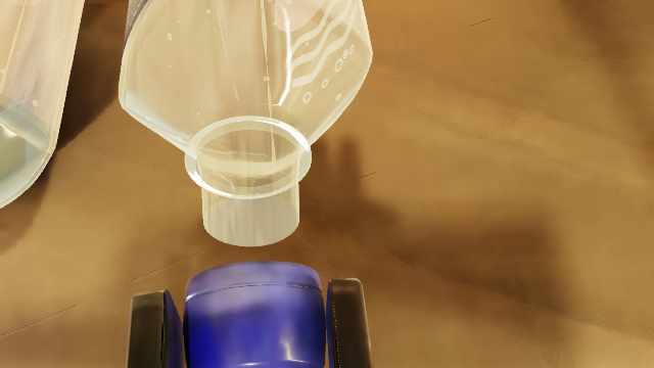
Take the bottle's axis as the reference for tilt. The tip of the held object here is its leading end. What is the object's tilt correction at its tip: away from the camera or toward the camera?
The tip needs 14° away from the camera.
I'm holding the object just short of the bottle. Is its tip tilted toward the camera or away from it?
Toward the camera.
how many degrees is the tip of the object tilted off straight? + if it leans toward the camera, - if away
+14°
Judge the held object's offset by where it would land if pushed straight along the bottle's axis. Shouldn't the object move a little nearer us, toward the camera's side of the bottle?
Yes
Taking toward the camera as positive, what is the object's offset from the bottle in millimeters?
-2 mm
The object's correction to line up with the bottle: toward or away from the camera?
Toward
